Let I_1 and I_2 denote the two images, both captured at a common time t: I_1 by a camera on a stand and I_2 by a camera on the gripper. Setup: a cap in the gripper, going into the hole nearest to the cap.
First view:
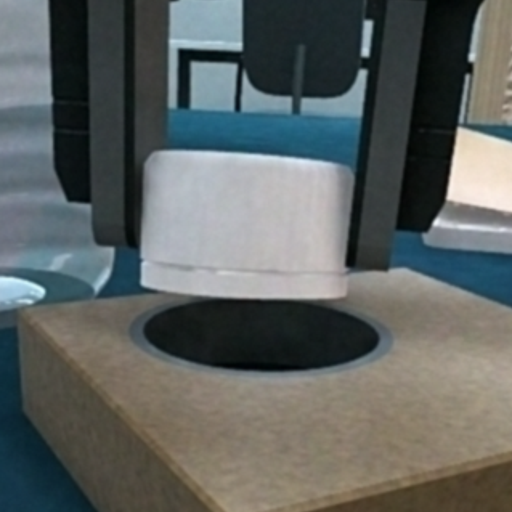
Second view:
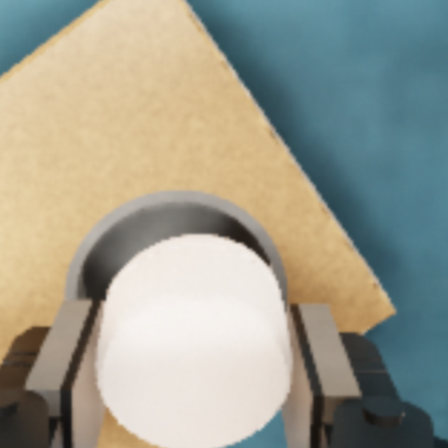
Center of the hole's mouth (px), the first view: (261, 330)
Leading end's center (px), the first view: (242, 292)
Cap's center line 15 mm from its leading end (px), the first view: (249, 195)
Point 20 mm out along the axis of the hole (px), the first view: (267, 204)
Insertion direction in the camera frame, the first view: [-0.04, 0.93, 0.38]
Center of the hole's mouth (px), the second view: (175, 297)
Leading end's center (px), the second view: (193, 311)
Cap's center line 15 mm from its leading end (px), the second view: (192, 360)
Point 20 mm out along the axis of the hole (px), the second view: (174, 341)
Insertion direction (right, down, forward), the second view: [0.02, -0.30, 0.95]
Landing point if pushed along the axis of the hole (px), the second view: (193, 299)
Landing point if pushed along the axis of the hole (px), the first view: (241, 328)
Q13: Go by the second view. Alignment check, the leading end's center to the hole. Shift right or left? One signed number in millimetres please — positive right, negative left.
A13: -3
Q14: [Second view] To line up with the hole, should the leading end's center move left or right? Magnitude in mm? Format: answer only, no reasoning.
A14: 3 mm left
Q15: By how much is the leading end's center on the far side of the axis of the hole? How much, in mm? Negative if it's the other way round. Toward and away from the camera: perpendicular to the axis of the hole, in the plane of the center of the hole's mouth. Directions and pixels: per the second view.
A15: 0
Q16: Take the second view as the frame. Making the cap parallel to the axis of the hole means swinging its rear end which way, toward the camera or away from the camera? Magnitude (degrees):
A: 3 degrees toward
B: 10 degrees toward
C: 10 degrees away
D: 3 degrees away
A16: B
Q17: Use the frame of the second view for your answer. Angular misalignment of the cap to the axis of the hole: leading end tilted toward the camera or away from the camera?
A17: Toward
